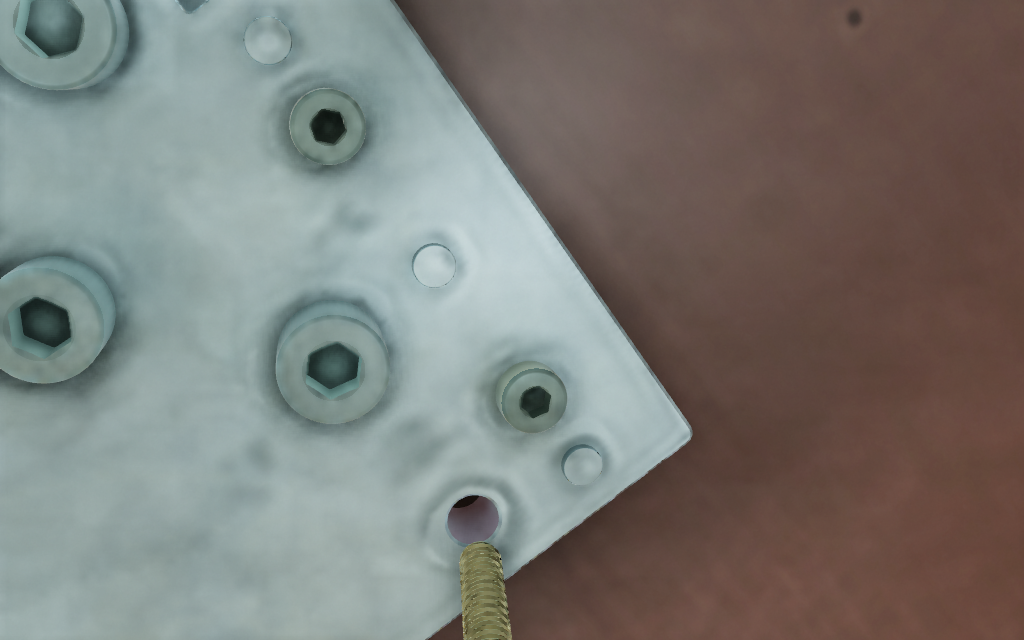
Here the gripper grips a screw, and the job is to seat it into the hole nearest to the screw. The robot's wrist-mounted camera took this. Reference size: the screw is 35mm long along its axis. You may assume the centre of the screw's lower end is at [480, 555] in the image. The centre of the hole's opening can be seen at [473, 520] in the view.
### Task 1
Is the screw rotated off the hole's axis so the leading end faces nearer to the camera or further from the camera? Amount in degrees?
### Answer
1° nearer
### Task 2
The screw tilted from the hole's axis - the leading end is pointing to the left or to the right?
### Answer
right
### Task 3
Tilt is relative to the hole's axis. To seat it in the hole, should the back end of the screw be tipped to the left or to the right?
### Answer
right
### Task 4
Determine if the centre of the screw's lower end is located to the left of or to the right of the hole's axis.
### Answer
left
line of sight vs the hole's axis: 25°
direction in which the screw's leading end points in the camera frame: [-0.07, -0.28, 0.96]
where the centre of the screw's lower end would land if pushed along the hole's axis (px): [467, 523]
